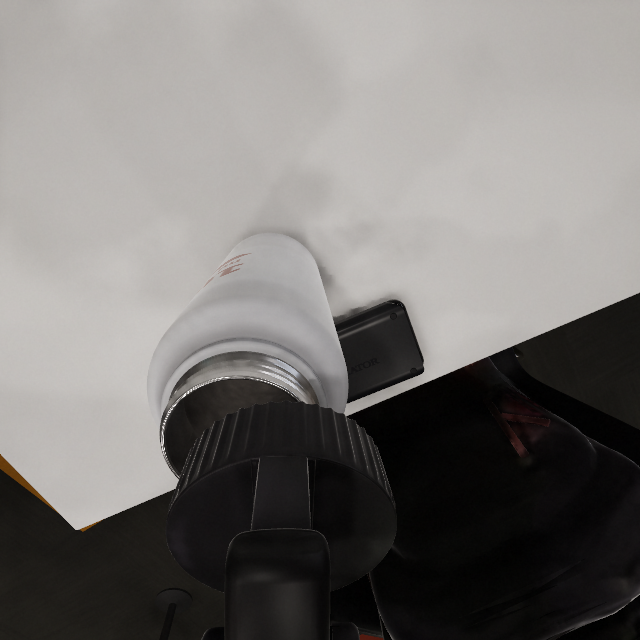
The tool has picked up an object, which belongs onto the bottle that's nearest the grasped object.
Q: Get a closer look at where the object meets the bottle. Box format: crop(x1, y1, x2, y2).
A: crop(90, 260, 470, 640)
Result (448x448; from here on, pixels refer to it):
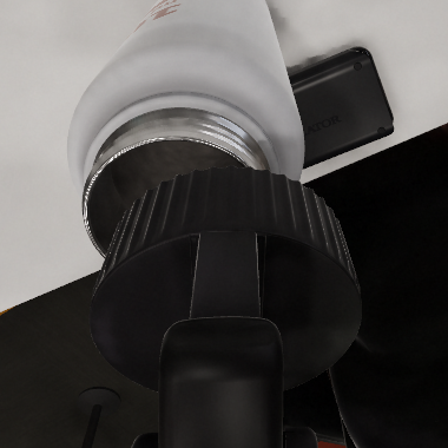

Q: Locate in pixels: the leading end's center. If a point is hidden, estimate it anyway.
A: [230, 255]

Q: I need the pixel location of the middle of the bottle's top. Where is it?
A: [177, 217]

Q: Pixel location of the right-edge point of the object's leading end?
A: [341, 259]

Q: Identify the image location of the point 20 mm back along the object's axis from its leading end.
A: [228, 319]

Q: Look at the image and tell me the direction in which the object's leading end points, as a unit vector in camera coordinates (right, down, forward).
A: [-0.06, -0.46, 0.89]

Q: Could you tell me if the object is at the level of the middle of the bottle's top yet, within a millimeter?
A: No

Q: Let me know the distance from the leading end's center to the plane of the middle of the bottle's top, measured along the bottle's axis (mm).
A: 10

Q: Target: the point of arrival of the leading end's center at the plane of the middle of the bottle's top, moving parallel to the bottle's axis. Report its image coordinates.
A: [230, 232]

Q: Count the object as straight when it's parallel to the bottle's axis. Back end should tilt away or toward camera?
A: toward

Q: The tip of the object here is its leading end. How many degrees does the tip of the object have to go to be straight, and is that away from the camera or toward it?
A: 6°, away from the camera

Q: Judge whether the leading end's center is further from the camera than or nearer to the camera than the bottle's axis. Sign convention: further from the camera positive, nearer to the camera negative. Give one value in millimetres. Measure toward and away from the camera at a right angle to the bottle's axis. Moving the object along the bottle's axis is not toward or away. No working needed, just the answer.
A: 4

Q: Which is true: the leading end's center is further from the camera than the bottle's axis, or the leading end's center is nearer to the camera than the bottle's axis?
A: Further

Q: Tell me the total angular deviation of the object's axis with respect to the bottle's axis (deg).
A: 7
